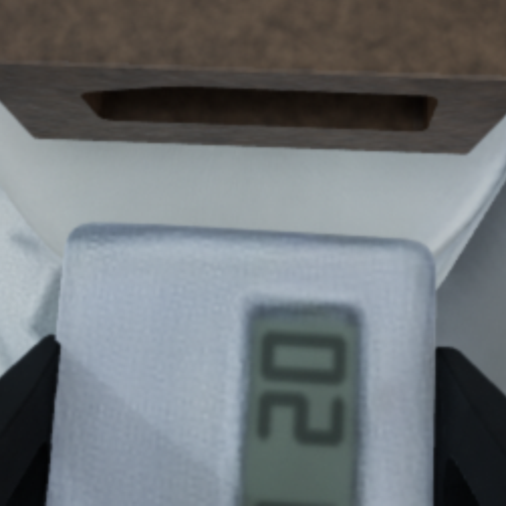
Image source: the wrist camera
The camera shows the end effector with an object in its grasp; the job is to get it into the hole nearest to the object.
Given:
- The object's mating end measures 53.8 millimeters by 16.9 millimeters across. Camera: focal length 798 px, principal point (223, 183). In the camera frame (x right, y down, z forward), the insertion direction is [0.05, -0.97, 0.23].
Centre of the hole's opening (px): (259, 108)
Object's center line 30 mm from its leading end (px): (240, 445)
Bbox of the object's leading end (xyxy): [73, 220, 429, 247]
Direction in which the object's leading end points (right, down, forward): [0.06, -0.98, 0.17]
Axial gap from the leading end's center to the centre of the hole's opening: 19.9 mm
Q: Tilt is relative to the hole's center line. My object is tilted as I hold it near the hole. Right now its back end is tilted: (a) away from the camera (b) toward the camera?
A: a
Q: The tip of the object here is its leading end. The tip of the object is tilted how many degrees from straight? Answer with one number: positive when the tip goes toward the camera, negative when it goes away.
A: +3.4°
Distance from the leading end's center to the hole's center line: 1.7 mm
